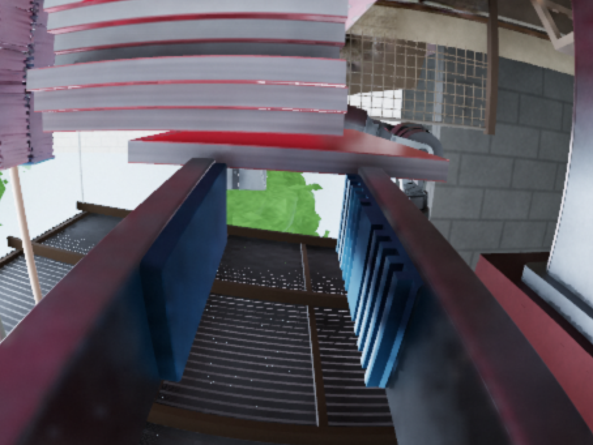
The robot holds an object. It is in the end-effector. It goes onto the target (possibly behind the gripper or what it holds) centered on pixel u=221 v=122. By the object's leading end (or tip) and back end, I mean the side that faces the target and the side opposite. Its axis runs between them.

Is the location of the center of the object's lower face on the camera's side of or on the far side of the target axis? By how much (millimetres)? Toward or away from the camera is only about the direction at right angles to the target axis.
Can't tell exactly from this view: probably between 16.0 mm to the camera's side and 7.0 mm to the far side. I'd look again from closer, or from another side.

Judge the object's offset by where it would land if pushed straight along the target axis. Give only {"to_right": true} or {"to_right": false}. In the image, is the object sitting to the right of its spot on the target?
{"to_right": true}

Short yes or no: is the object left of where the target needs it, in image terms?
No

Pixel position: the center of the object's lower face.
(287, 131)

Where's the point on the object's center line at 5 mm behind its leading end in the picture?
(286, 143)

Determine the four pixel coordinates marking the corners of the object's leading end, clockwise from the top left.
(127, 140), (219, 121), (353, 129), (449, 159)

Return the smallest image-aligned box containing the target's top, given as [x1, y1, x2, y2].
[40, 117, 344, 138]

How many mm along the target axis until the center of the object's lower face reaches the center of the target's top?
2.6 mm

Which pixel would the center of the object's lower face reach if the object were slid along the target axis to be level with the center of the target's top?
(287, 124)

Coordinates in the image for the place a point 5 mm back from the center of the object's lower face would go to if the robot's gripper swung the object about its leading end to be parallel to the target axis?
(287, 143)

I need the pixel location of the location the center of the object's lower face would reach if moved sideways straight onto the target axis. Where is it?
(221, 128)

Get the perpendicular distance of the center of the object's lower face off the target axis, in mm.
27.4 mm
